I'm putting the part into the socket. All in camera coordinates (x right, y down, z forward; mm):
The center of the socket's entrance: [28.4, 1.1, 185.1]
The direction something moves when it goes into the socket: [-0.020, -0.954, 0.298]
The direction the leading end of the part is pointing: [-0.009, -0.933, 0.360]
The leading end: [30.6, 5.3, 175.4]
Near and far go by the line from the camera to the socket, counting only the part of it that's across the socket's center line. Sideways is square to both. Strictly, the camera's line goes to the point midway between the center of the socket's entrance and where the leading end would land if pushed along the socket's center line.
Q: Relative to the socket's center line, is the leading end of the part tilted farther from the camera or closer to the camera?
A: Farther
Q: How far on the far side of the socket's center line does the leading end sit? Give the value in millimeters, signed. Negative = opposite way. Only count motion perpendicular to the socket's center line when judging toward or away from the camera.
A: -7.5
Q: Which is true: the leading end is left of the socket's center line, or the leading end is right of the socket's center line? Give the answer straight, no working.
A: Right
